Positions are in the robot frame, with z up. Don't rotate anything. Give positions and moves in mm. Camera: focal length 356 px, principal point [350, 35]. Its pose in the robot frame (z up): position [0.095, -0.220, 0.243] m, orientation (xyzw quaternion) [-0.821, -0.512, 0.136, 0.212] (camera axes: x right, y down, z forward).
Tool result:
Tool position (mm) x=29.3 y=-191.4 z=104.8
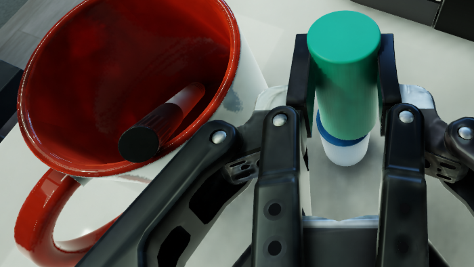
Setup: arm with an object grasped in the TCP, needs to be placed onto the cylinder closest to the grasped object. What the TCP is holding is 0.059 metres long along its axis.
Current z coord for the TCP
104.8
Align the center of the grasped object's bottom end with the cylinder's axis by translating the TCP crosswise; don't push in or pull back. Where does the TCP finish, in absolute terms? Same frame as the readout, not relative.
x=28.5 y=-193.8 z=104.8
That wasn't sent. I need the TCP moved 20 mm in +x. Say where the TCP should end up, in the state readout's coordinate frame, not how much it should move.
x=49.3 y=-191.4 z=104.8
